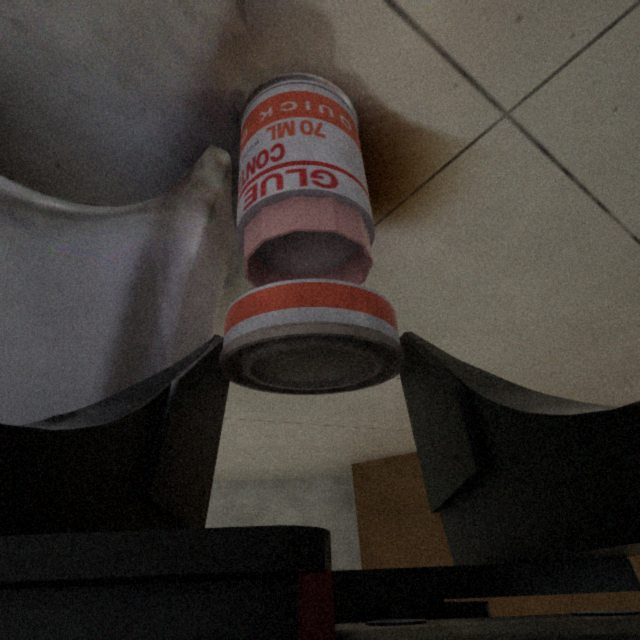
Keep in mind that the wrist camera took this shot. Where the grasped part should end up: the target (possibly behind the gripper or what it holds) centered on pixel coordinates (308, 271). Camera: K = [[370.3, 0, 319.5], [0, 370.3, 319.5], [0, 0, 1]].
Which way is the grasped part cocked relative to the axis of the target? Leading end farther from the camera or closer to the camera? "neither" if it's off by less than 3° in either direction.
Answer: neither

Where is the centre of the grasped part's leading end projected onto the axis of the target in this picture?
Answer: (312, 335)

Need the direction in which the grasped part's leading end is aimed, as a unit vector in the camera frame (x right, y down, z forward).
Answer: [-0.04, -0.90, 0.44]

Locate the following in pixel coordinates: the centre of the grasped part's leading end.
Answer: (311, 323)

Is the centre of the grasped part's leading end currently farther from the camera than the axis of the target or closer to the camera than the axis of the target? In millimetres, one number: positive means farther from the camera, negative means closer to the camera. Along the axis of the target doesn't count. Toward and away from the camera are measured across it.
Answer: -11.5

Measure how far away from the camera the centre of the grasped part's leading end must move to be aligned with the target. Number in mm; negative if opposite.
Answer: 11.5

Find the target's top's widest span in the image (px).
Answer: 129

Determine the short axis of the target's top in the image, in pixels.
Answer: 73

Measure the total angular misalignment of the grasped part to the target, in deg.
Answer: 1.9
